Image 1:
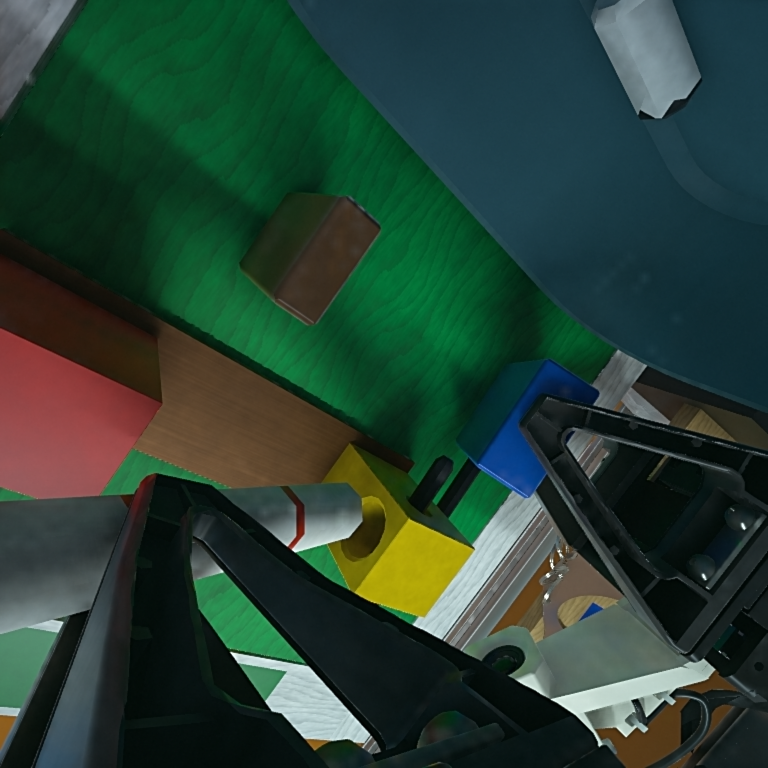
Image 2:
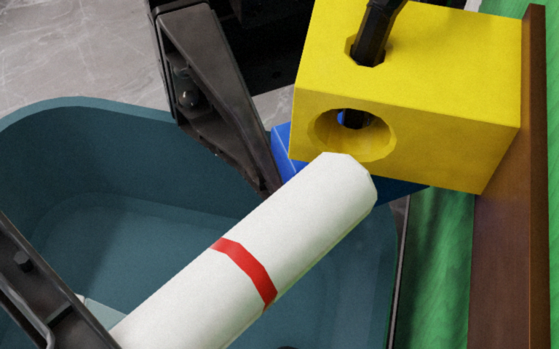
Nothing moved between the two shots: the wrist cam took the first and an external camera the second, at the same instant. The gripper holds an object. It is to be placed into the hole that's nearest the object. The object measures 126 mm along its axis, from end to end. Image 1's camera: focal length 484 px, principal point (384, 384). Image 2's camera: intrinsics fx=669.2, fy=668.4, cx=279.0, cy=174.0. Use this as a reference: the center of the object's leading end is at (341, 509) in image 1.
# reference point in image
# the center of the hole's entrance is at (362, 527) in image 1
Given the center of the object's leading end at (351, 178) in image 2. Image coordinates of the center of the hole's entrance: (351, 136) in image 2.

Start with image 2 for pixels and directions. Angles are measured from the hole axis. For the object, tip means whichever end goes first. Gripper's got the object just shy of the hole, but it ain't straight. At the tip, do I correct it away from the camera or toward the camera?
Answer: Toward
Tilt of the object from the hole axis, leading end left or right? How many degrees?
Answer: 32.1° right
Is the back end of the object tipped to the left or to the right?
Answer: left
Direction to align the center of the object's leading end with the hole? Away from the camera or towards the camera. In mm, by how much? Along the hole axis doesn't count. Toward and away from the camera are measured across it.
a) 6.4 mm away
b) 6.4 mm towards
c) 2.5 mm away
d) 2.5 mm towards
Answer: d
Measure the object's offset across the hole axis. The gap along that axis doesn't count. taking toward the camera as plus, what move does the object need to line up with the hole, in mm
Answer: +2.5 mm
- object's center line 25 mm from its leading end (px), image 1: (300, 515)
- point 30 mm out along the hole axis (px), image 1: (294, 500)
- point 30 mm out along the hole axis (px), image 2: (332, 237)
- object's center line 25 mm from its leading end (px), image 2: (283, 238)
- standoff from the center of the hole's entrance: 11.0 mm
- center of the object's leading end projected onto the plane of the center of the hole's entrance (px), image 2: (357, 143)
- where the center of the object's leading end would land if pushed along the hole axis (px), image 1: (364, 519)
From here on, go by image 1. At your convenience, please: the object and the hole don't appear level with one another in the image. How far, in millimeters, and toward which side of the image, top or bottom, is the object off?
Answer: Toward the top, 3.0 mm
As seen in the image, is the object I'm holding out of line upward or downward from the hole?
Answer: upward
